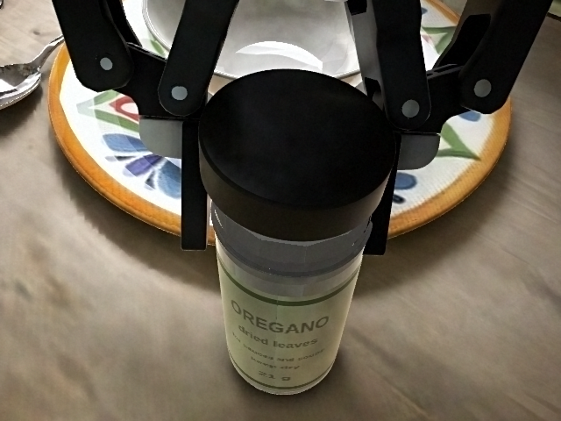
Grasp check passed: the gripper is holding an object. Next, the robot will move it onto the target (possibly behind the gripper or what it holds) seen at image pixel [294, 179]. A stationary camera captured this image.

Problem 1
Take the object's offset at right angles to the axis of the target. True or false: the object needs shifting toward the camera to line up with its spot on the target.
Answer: True
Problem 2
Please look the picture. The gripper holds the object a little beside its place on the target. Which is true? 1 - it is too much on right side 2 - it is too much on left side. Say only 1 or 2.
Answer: 2
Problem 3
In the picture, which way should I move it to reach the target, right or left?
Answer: right
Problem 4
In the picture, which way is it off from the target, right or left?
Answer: left
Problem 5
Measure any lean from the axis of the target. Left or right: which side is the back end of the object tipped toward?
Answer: Right
